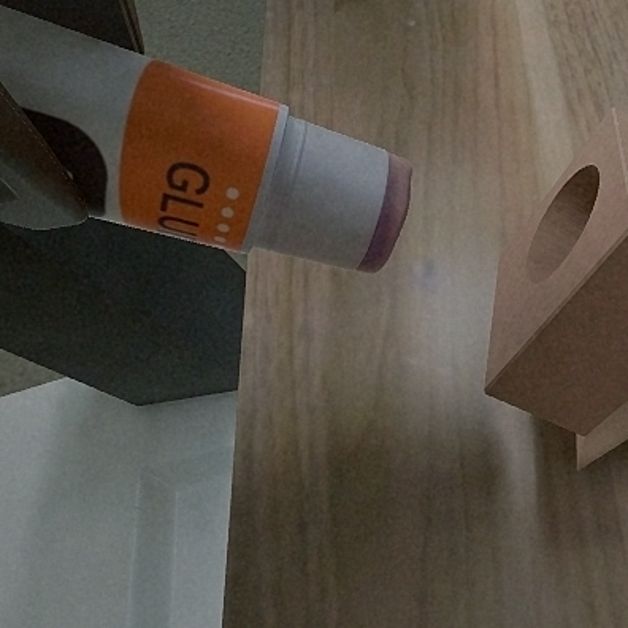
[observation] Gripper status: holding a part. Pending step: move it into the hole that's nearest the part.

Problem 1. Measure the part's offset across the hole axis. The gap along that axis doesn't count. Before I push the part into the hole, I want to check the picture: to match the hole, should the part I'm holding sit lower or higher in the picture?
higher
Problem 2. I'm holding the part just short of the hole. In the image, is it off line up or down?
down
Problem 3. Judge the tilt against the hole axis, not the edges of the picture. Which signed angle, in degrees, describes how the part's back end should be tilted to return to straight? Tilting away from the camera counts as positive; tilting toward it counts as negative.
+10.1°
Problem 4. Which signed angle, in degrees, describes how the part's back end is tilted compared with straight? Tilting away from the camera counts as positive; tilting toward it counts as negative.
-10.1°
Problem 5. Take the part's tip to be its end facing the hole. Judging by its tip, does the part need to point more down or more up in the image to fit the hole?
down
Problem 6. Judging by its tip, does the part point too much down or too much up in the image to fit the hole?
up
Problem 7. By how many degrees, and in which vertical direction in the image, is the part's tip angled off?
9.3° up
